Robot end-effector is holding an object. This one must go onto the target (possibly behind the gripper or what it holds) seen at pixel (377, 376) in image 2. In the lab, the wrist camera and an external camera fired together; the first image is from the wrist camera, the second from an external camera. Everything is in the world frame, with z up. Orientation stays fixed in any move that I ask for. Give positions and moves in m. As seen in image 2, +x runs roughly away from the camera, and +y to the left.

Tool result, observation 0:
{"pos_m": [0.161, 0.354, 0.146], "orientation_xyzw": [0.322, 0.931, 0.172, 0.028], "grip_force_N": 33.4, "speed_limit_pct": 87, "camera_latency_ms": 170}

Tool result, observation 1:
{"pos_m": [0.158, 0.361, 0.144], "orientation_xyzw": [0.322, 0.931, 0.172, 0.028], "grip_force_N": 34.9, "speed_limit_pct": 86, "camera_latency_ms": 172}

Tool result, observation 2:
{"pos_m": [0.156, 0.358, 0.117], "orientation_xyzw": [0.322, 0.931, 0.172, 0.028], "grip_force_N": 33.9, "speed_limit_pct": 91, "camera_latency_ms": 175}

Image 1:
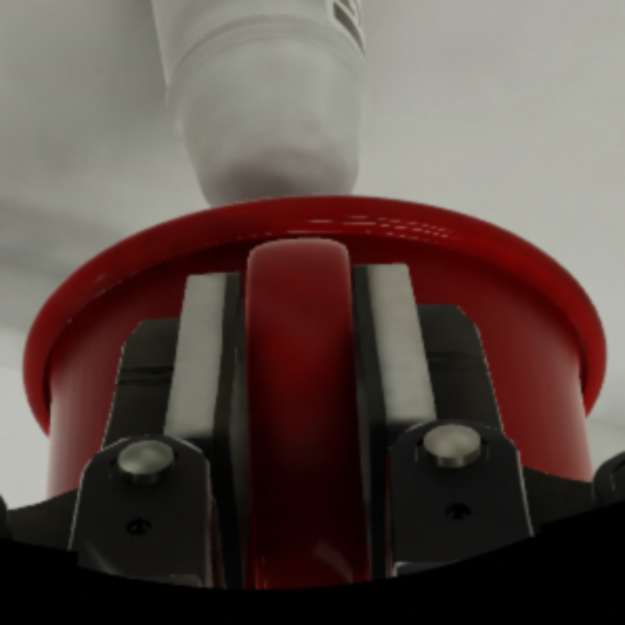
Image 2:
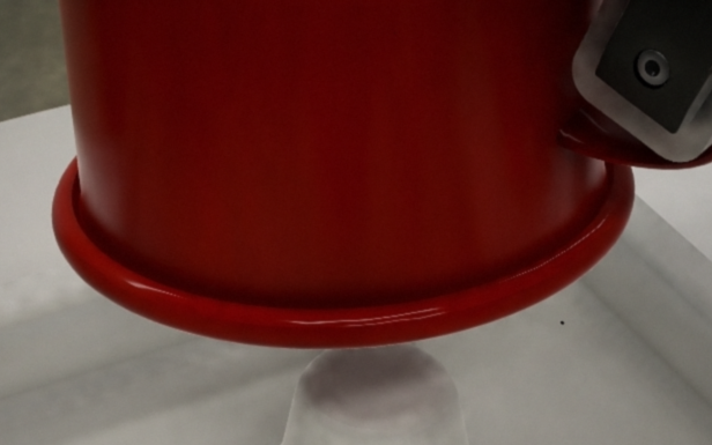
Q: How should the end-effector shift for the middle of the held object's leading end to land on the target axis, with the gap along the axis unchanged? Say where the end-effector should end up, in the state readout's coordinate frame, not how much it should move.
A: [0.154, 0.352, 0.117]
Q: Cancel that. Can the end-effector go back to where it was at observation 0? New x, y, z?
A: [0.161, 0.354, 0.146]
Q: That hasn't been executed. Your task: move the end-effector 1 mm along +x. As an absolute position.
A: [0.157, 0.358, 0.117]
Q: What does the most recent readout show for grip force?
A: 33.9 N
